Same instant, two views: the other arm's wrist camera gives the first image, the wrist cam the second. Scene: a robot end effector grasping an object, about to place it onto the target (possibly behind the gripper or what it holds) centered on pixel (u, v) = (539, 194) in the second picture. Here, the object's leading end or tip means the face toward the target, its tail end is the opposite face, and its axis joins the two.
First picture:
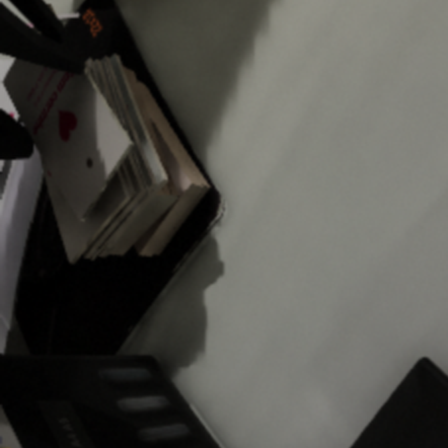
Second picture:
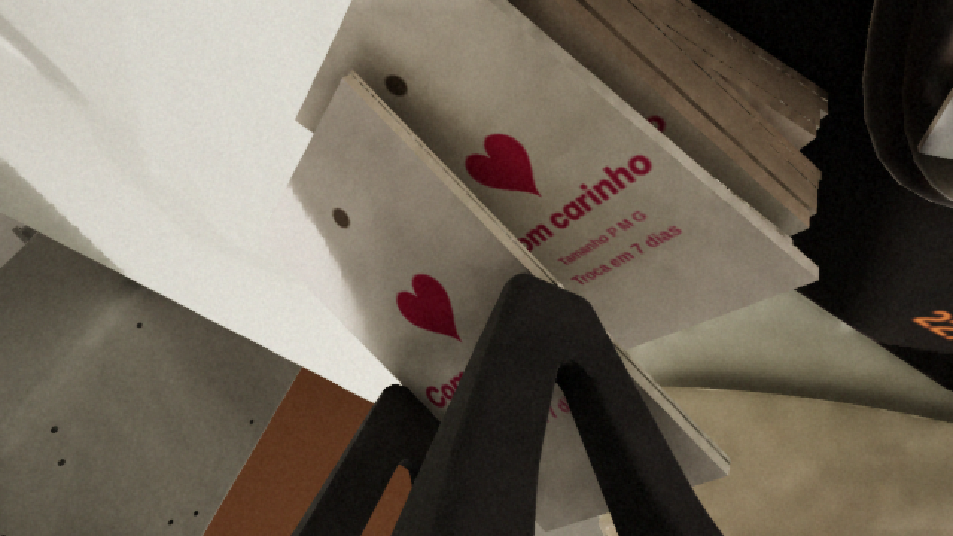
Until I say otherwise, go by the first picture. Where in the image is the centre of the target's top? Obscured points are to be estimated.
[73, 157]
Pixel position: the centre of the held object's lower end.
[62, 110]
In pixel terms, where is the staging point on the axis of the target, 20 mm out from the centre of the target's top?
[43, 146]
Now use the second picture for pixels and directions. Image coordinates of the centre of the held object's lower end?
[467, 330]
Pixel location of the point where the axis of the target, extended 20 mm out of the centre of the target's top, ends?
[505, 278]
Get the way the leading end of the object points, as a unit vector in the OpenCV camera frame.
[0.49, -0.49, 0.72]
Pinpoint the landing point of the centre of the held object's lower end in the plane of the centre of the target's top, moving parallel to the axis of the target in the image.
[502, 248]
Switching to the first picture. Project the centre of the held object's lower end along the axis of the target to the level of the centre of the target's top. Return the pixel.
[93, 124]
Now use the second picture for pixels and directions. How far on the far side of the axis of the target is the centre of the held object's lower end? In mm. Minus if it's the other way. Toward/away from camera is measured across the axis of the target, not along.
+19
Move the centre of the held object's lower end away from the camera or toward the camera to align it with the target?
toward
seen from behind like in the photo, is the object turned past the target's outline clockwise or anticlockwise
anticlockwise
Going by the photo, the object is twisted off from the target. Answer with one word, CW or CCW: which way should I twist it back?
CW
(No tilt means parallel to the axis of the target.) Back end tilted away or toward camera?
toward
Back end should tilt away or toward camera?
away
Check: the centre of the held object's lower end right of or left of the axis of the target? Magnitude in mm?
3 mm left
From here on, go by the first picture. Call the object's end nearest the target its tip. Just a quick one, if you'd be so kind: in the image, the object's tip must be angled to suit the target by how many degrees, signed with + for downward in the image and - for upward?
+17.0°
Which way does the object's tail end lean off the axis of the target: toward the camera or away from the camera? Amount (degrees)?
9.7° toward
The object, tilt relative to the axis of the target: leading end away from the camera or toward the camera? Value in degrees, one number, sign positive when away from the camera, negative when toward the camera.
+9.7
